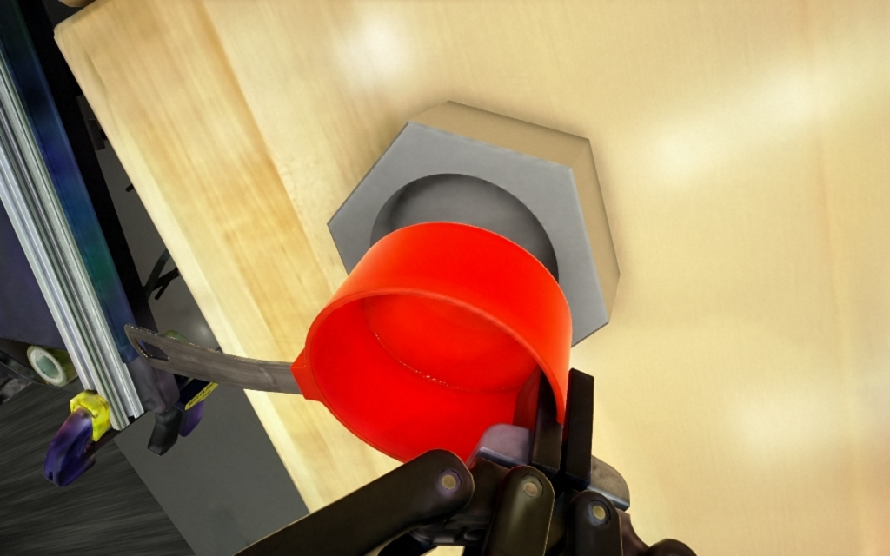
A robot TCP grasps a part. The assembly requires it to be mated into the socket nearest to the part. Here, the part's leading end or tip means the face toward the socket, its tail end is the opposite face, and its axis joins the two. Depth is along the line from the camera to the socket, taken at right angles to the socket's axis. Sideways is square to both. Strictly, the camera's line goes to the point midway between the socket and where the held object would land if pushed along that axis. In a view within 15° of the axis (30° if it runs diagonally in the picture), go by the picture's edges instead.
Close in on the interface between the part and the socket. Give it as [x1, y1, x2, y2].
[300, 50, 690, 440]
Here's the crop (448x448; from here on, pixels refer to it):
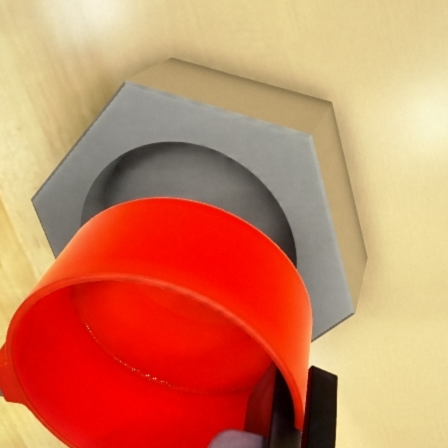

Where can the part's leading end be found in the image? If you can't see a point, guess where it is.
[184, 302]

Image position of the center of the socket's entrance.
[182, 253]

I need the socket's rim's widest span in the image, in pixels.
230

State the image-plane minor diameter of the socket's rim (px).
193

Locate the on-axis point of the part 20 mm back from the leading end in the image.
[164, 353]

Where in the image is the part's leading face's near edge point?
[250, 220]

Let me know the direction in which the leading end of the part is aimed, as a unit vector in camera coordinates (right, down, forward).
[0.28, -0.59, 0.75]

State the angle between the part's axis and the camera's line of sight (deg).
44

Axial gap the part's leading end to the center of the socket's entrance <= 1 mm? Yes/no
no

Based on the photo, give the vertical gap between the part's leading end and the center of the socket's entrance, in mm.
27

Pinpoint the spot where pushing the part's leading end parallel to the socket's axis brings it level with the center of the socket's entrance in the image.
[212, 260]

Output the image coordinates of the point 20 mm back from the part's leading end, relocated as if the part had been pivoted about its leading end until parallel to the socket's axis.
[157, 341]

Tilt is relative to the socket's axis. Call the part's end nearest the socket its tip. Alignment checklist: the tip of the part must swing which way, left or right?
right

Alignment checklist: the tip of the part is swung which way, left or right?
left

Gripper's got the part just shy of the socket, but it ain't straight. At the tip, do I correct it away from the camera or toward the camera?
Away

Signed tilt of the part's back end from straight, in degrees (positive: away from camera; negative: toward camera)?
+6°

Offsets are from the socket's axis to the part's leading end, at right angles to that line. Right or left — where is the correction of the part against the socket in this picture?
Left

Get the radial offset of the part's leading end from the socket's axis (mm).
10
